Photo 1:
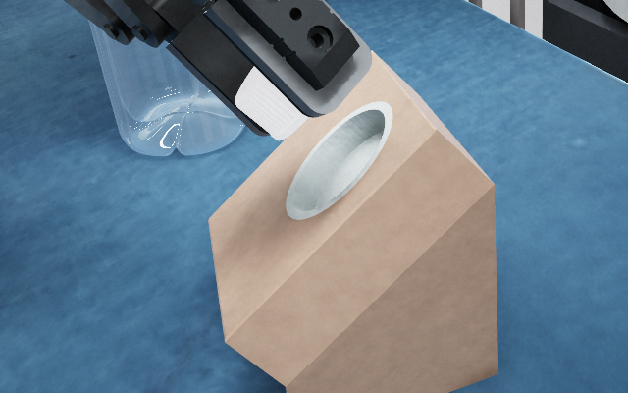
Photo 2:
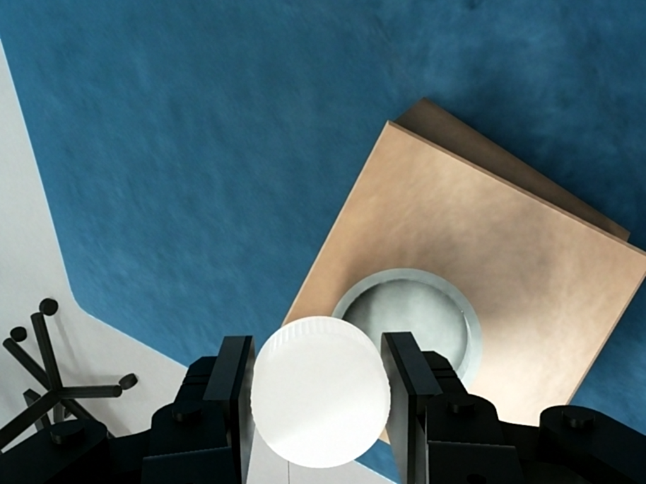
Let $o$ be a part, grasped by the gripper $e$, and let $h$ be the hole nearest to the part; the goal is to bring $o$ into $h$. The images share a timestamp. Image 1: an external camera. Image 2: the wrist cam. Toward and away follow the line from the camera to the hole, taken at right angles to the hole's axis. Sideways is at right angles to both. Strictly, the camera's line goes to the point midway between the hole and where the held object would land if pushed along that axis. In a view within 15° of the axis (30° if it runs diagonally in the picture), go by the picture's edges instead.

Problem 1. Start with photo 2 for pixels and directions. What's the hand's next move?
Swing the part's back end 8 degrees left, pivoting on its leading end. Move the part 2.07 cm right and 0.46 cm closer to the camera. Then slide it straight in.
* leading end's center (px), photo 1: [314, 92]
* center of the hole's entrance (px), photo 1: [337, 159]
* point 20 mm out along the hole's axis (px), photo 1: [288, 115]
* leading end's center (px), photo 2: [318, 380]
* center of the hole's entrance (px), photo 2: [403, 344]
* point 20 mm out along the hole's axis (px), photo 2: [406, 366]
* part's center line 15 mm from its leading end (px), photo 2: [321, 402]
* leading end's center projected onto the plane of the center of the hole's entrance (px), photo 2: [327, 352]
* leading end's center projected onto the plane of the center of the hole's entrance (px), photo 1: [380, 151]
